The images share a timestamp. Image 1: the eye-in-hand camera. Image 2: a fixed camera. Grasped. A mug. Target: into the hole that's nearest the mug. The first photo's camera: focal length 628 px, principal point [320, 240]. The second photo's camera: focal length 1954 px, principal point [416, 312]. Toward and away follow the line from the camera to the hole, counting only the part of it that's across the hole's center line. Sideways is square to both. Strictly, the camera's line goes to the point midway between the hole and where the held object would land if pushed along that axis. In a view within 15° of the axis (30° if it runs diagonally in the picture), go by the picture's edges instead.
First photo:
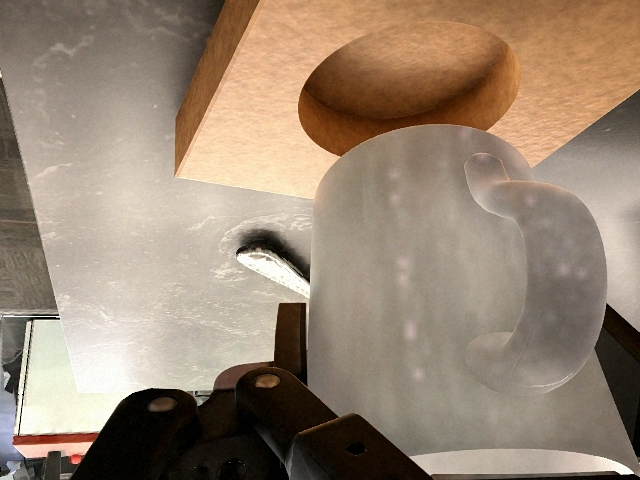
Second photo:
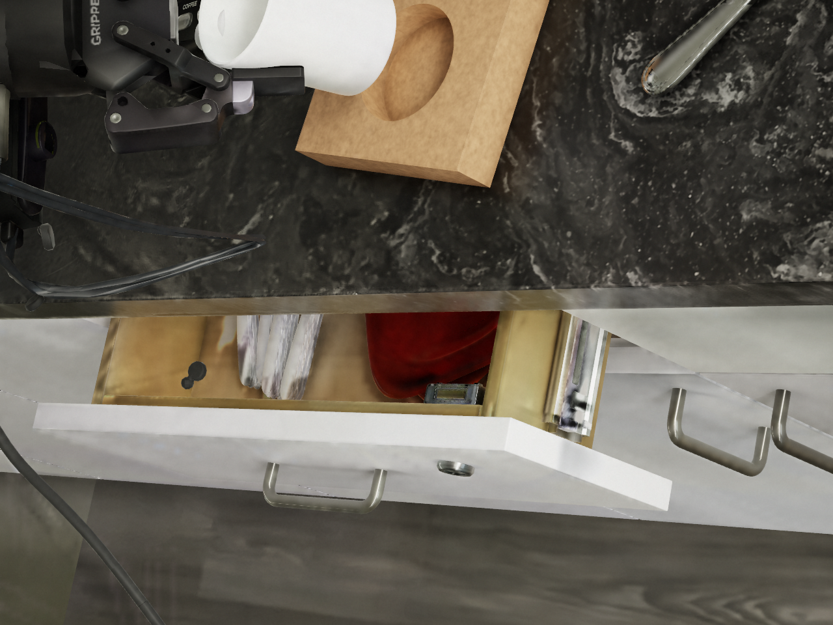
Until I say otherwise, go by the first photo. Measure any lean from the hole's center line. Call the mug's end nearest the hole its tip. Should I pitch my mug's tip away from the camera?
No.
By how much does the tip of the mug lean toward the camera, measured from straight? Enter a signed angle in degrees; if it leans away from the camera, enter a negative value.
-11°
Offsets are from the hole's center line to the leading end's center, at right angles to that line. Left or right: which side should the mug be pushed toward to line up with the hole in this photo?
right
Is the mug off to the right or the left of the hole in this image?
The left
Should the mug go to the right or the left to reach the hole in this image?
The right
